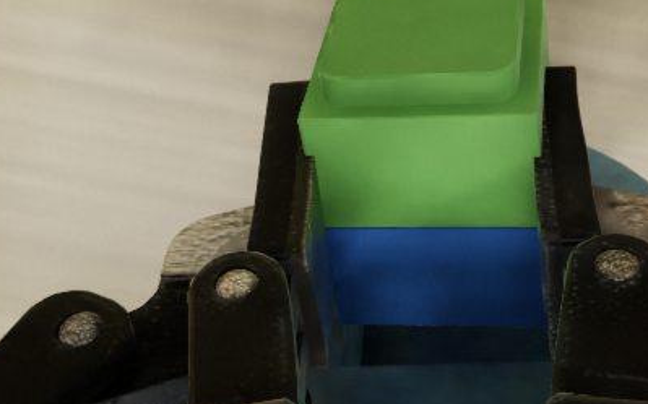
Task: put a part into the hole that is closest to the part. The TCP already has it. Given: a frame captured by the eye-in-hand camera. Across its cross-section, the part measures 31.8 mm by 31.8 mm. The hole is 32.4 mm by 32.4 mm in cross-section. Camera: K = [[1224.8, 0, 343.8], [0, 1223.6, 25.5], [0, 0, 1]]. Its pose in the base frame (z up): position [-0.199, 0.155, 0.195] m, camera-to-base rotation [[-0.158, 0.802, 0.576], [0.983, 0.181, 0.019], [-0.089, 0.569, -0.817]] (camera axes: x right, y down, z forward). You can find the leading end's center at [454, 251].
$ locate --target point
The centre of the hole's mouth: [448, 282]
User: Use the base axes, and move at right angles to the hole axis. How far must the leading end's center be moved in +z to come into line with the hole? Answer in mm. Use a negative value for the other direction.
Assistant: 2
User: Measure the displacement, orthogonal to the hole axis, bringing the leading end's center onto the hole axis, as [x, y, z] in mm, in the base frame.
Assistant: [0.4, -1.3, 1.8]
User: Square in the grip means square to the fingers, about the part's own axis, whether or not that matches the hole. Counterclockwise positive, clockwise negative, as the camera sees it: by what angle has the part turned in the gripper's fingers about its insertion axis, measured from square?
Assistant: -5.9°
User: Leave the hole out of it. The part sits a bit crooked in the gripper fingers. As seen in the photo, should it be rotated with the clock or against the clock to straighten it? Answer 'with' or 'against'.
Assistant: against
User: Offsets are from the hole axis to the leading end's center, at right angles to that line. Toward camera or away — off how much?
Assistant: 2 mm away from the camera.
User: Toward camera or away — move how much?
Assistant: 2 mm toward the camera.
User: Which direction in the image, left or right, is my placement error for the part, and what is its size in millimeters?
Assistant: Right, 2 mm
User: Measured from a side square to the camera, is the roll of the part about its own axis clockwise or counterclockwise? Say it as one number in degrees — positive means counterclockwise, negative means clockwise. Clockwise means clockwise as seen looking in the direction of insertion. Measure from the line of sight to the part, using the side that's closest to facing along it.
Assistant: -10.4
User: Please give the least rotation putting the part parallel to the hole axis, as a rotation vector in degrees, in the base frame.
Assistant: [-1, 2, -1]
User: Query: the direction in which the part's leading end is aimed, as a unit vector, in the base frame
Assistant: [0.95, 0.31, 0.04]
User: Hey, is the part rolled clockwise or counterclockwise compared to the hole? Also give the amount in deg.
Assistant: Clockwise, 4.5 deg
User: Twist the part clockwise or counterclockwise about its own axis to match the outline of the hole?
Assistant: Counterclockwise
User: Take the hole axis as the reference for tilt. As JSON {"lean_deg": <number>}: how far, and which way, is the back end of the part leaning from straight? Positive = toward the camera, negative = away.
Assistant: {"lean_deg": -2.4}
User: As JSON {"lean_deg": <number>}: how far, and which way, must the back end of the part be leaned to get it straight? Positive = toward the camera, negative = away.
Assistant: {"lean_deg": 2.4}
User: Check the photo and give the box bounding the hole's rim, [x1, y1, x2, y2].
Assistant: [339, 207, 558, 366]
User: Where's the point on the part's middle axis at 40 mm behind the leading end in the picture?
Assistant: [425, 39]
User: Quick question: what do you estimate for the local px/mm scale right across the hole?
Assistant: 6.3
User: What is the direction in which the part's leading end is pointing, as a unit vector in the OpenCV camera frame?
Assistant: [0.15, 0.84, 0.52]
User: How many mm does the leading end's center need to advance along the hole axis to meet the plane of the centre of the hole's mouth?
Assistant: 5 mm
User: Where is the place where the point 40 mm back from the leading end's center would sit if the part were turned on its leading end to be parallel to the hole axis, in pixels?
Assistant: [430, 45]
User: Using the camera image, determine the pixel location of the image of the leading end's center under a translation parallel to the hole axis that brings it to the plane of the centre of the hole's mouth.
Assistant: [457, 273]
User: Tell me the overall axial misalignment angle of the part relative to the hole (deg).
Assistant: 2.5 deg
